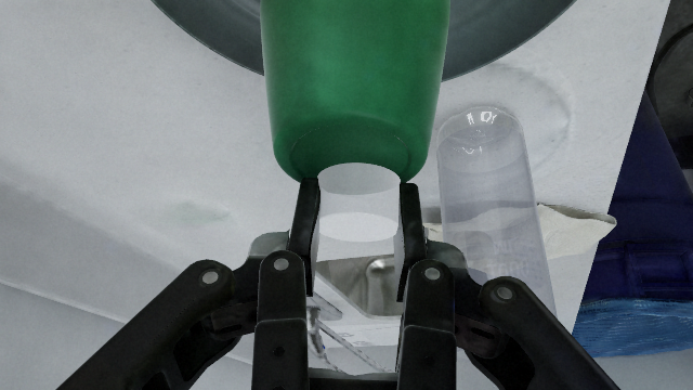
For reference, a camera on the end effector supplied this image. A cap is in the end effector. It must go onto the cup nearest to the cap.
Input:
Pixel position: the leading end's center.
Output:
[358, 181]

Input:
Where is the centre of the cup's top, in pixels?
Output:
[350, 158]

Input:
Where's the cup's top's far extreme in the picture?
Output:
[349, 195]

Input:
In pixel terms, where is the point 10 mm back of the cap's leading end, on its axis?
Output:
[357, 208]

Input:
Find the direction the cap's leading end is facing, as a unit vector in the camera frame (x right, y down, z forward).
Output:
[0.05, -0.92, 0.39]

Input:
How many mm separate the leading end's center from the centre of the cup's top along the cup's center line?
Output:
1.7 mm

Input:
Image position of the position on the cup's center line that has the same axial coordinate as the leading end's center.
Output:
[350, 163]

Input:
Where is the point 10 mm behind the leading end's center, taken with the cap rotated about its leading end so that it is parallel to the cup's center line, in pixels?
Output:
[358, 206]

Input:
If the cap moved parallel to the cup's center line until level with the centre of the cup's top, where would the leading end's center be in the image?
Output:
[358, 177]

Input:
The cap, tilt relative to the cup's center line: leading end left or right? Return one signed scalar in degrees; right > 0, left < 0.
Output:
1.2

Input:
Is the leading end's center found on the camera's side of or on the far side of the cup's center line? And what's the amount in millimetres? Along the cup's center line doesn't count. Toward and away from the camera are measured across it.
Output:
12.3 mm to the far side

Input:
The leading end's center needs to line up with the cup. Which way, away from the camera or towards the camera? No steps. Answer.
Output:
Towards

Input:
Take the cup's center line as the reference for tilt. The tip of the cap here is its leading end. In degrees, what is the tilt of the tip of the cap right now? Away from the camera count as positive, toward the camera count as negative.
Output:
-5.4°

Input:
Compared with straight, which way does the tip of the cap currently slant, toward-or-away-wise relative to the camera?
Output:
Toward the camera

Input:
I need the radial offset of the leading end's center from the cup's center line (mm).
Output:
12.7
